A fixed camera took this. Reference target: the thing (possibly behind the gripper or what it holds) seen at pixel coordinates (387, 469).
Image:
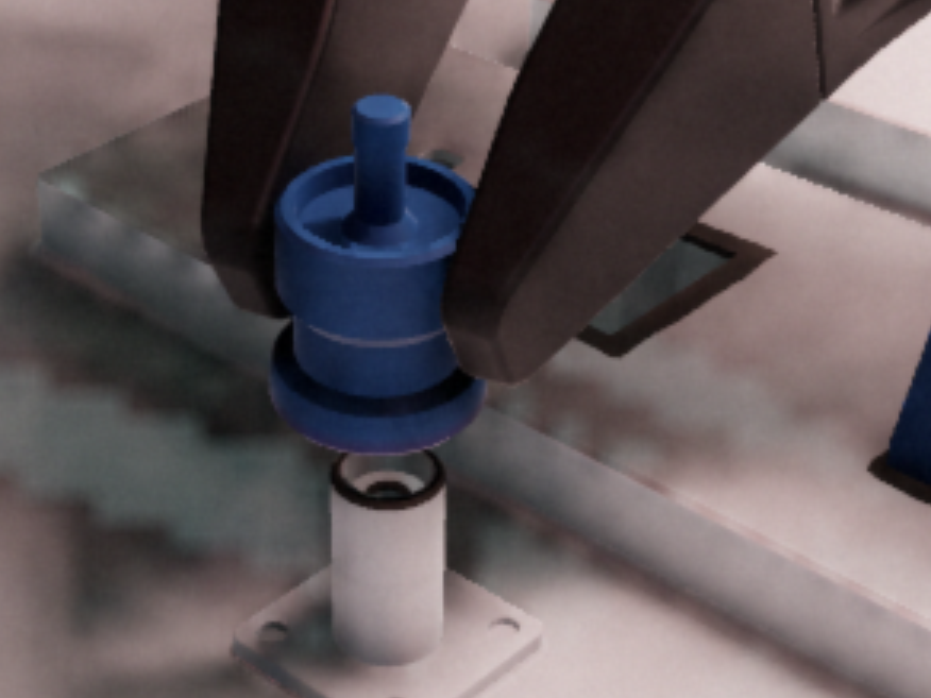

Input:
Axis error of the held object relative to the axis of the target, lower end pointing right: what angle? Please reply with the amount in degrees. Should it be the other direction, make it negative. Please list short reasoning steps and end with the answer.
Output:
Lower end at (377, 392)
20 mm back along its center line: (380, 134)
If it were straight, that would be at (376, 126)
The difference has a component of 3.3 px right
At about 16.13 px/mm, that's 3.3 / 16.13 = 0.2 mm
Its rear end leans asin(0.2 / 20) = 1° that way, so its lower end points left
Final answer: -1
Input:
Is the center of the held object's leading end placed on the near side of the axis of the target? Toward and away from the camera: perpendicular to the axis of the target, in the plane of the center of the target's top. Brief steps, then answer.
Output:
Lower end at (377, 392), target at (387, 469)
Gap along the axis ≈ 11.5 mm
Pushed straight on, it lands at (378, 529)
Its miss has a component of 59.6 px to the near side
Scale that way ≈ 8.49 px/mm
Offset = 59.6 / 8.49 = 7.0 mm
Final answer: Yes
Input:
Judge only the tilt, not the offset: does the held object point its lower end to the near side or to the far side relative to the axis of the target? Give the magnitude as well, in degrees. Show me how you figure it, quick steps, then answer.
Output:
Lower end at (377, 392)
20 mm back along its center line: (380, 134)
If it were straight, that would be at (376, 126)
The difference has a component of 7.1 px to the near side
At about 7.45 px/mm, that's 7.1 / 7.45 = 1.0 mm
Its rear end leans asin(1.0 / 20) = 3° that way, so its lower end points to the far side
Final answer: Far side, 3°
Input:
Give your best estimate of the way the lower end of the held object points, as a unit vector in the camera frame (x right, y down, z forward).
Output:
[0.02, 0.82, 0.57]
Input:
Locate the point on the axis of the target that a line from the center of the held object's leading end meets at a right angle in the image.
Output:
(387, 335)
